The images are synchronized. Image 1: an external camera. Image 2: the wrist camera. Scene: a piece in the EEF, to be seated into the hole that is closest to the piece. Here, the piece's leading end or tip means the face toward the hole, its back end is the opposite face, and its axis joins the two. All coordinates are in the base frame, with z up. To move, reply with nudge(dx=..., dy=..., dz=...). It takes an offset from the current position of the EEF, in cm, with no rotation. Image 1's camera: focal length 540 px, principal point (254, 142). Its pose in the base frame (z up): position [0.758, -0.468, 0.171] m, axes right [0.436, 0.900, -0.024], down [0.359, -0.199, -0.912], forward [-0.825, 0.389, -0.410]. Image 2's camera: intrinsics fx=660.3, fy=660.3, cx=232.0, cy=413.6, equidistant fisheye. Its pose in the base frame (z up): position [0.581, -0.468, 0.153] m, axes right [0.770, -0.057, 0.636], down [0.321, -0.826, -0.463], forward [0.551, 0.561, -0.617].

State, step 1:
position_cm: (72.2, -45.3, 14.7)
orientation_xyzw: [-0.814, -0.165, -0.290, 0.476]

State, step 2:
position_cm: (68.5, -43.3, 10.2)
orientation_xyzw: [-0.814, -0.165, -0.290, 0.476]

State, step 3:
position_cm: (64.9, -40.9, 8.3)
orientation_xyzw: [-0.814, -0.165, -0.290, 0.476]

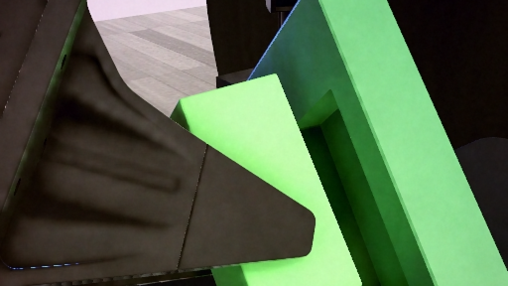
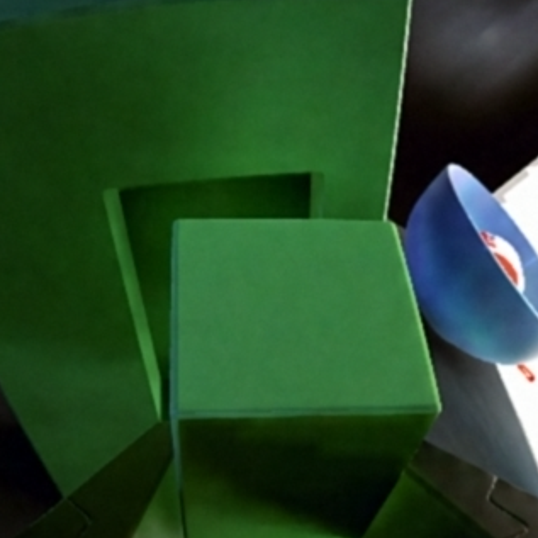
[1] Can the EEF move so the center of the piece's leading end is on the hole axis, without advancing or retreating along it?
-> nudge(dx=0.1, dy=0.0, dz=-1.1)
